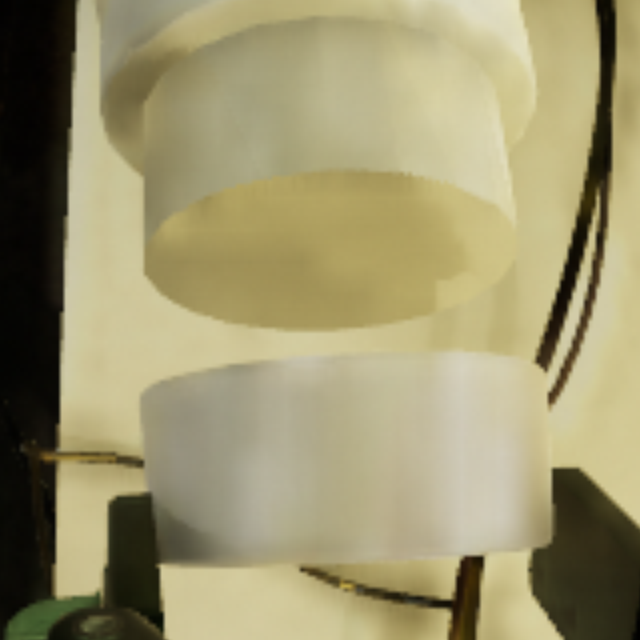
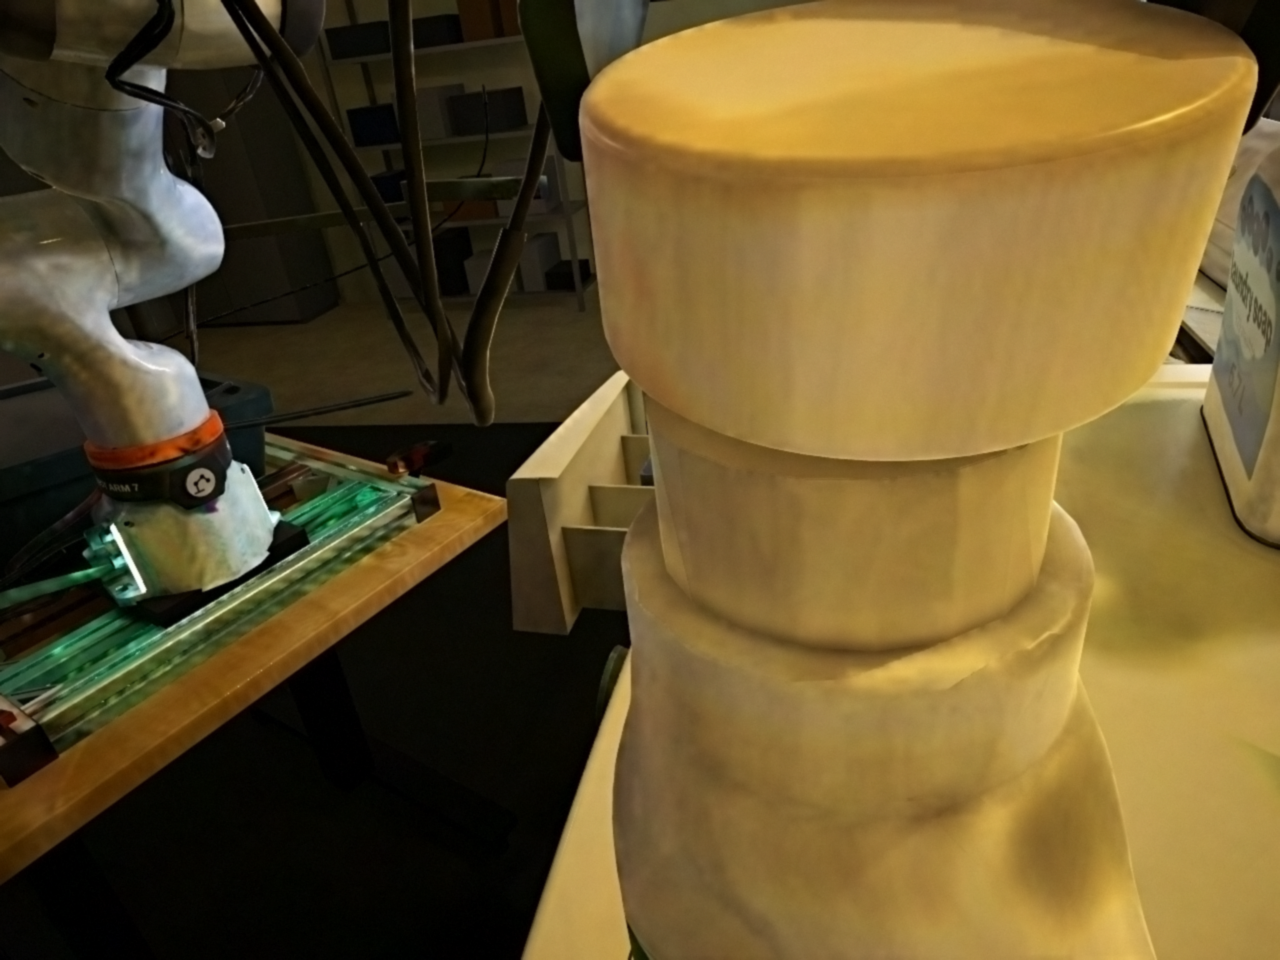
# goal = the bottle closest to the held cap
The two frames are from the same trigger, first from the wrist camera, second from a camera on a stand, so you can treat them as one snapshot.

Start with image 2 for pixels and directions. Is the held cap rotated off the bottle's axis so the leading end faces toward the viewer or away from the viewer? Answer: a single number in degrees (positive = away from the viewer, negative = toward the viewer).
11
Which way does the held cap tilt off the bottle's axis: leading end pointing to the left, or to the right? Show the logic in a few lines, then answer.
Leading end at (865, 302)
20 mm back along its center line: (879, 124)
If it were straight, that would be at (870, 117)
The difference has a component of 9.2 px to the right
At about 10.12 px/mm, that's 9.2 / 10.12 = 0.9 mm
Its rear end leans asin(0.9 / 20) = 3° that way, so its leading end points to the left
So: left
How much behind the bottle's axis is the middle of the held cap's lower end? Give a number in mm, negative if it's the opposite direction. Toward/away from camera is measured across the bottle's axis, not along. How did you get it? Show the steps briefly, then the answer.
Image 2: leading end at (865, 302), bottle at (844, 382)
Image 1: leading end at (342, 380), bottle at (332, 263)
Let g be the gap along the axis, d the offset away from image 2's camera, and s the offset to the right in image 2
s ≈ 2.4 mm
In image 2 it looks 9.2 mm out along the axis: 0.92 g + 0.38 d = 9.2
In image 1 it looks 17.8 mm out along the axis: 0.91 g - 0.41 d + 0.08 s = 17.8
Solving: g = 14.5 mm, d = -10.8 mm
So: -10.8
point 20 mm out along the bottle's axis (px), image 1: (340, 392)
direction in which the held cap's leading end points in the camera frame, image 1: [-0.05, -1.00, 0.04]
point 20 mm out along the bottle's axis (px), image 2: (846, 234)
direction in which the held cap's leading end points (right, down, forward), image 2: [0.11, 0.76, 0.64]
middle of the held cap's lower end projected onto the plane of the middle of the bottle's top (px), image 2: (863, 415)
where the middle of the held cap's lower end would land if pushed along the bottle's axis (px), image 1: (336, 292)
